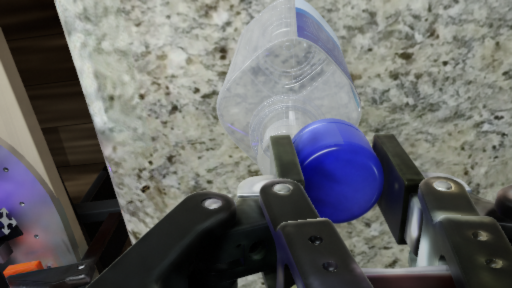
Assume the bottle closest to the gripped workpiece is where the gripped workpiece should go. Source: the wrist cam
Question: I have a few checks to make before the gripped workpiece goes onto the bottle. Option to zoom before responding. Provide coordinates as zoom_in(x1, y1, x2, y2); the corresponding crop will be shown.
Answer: zoom_in(220, 38, 470, 288)
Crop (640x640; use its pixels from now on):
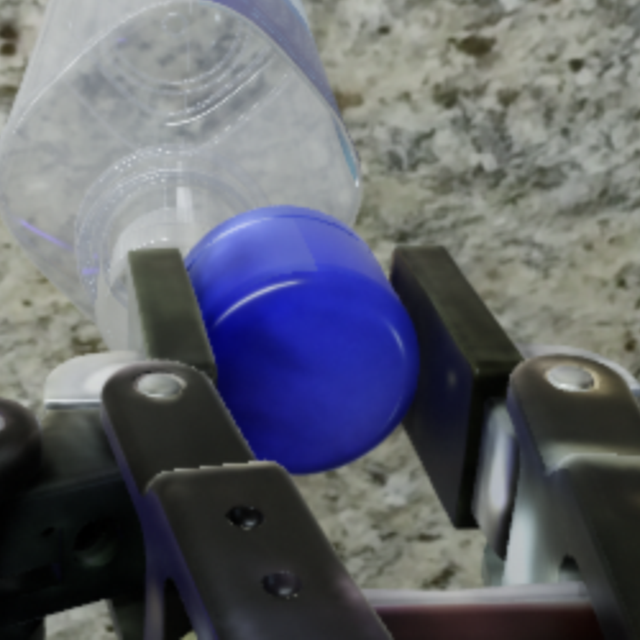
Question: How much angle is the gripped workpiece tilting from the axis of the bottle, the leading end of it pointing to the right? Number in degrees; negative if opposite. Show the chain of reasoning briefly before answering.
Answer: Leading end at [275, 306]
20 mm back along its center line: [302, 371]
If it were straight, that would be at [287, 378]
The difference has a component of 16.0 px to the right
At about 7.9 px/mm, that's 16.0 / 7.9 = 2.0 mm
Its rear end leans asin(2.0 / 20) = 6° that way, so its leading end points to the left
Final answer: -6
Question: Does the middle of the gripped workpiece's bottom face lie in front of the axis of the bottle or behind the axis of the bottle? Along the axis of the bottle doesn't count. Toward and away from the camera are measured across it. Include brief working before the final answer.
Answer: Leading end at [275, 306], bottle at [175, 311]
Gap along the axis ≈ 14.5 mm
Pushed straight on, it lands at [268, 262]
Its miss has a component of 41.7 px toward the viewer
Scale that way ≈ 5.79 px/mm
Offset = 41.7 / 5.79 = 7.2 mm
Final answer: In front
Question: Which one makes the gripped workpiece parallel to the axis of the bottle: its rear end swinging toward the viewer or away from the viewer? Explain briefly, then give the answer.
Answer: Leading end at [275, 306]
20 mm back along its center line: [302, 371]
If it were straight, that would be at [287, 378]
The difference has a component of 6.1 px toward the viewer
At about 6.74 px/mm, that's 6.1 / 6.74 = 0.9 mm
Its rear end leans asin(0.9 / 20) = 3° that way, so its leading end points away from the viewer
Final answer: Away
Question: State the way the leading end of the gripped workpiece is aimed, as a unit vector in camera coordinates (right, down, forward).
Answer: [-0.04, -0.39, 0.92]
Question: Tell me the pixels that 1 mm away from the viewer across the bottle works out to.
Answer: 5.7
